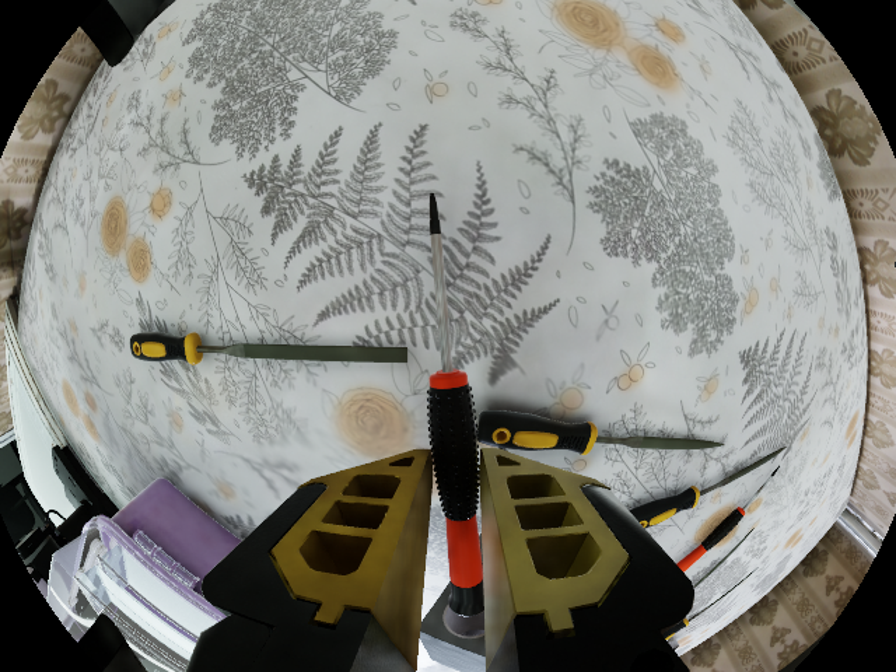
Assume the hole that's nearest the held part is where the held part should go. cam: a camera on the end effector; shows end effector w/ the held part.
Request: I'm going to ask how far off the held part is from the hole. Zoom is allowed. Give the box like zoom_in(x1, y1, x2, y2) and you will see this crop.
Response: zoom_in(390, 462, 600, 672)
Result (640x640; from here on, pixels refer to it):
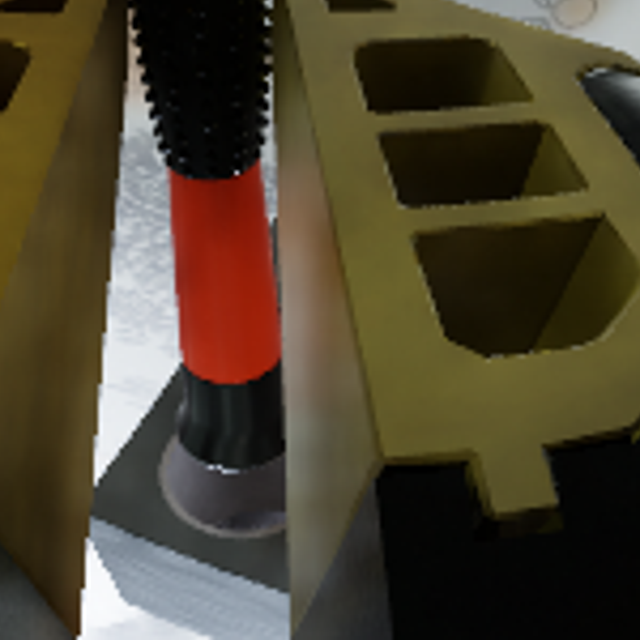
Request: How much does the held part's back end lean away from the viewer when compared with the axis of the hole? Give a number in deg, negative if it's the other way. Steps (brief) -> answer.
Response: Leading end at [239, 430]
50 mm back along its center line: [211, 139]
If it were straight, that would be at [200, 191]
The difference has a component of 54.1 px away from the viewer
At about 6.81 px/mm, that's 54.1 / 6.81 = 7.9 mm
Its back end leans asin(7.9 / 50) = 9° that way, so its leading end points toward the viewer
Answer: 9
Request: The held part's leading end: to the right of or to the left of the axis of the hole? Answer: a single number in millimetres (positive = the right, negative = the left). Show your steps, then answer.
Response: Leading end at [239, 430], hole at [245, 467]
Gap along the axis ≈ 15.5 mm
Pushed straight in, it lands at [247, 478]
Its miss has a component of 0.1 px to the right
Scale that way ≈ 7.24 px/mm
Offset = 0.1 / 7.24 = 0.0 mm
Answer: 0.0
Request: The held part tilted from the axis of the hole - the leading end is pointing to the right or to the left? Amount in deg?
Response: left, 2°
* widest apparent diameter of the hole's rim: 155 px
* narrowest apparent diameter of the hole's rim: 122 px
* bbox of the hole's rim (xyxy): [168, 408, 322, 531]
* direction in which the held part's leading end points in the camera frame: [0.09, 0.99, 0.09]
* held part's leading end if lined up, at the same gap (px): [236, 419]
